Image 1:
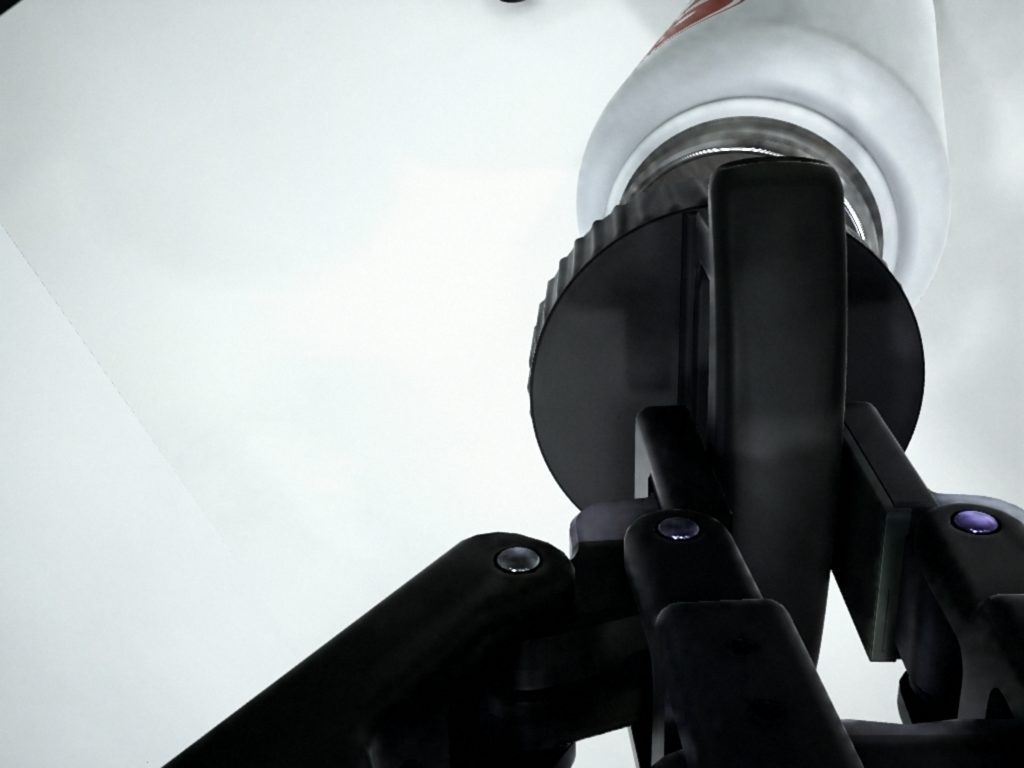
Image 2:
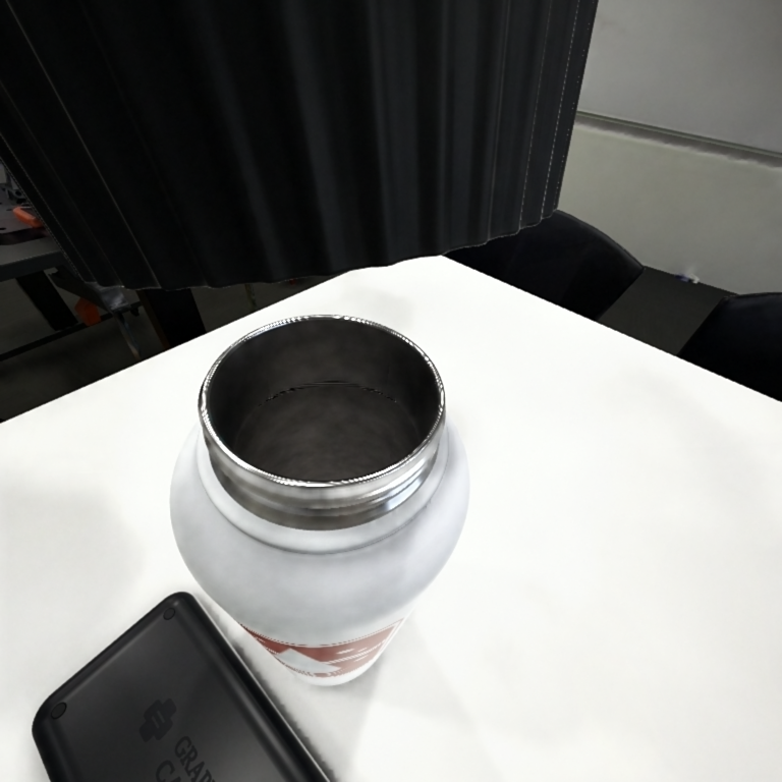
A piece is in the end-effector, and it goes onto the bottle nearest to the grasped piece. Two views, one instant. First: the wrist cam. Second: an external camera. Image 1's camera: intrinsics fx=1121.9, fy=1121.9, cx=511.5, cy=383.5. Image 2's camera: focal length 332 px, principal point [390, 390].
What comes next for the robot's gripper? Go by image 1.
Tilt the piece's tail end 14 degrees left and 10 degrees farther from the camera, pivoting on its leading end. Then slide it straight on.

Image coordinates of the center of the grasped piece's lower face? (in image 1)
[709, 349]

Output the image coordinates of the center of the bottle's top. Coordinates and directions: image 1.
[735, 273]

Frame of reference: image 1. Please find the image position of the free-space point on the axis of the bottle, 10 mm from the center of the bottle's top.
[729, 292]

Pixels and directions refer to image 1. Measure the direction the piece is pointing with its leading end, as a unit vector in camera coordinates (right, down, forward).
[0.03, -0.39, 0.92]

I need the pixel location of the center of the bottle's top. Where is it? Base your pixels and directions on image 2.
[330, 379]

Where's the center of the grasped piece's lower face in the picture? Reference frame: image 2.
[329, 222]

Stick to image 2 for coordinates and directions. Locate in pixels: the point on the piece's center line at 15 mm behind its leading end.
[307, 103]

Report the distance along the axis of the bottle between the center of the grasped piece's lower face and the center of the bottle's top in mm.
36 mm

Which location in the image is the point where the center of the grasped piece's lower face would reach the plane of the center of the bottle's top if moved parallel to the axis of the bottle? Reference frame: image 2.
[331, 380]

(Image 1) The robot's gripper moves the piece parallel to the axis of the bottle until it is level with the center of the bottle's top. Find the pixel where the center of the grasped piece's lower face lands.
[733, 274]
